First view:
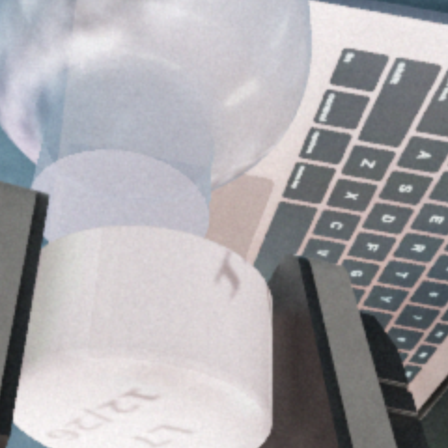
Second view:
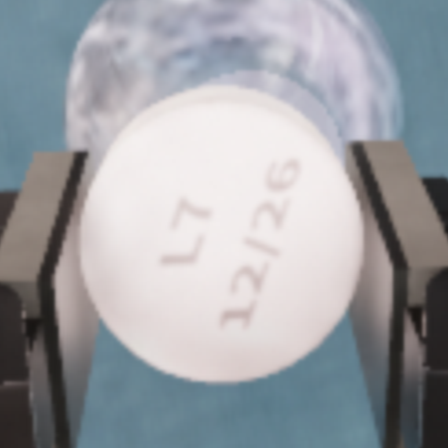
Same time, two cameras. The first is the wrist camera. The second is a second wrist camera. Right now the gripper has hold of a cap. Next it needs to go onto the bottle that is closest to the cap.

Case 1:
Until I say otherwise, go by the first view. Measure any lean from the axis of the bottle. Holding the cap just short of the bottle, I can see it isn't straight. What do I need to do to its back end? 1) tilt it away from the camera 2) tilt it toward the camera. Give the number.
2
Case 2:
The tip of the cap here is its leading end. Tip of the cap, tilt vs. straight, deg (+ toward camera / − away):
4°
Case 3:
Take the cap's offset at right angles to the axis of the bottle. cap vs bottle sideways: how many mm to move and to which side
5 mm, left
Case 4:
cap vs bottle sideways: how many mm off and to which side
5 mm, right
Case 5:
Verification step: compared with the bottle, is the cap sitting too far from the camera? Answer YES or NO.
NO
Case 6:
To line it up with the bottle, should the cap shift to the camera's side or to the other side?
the other side
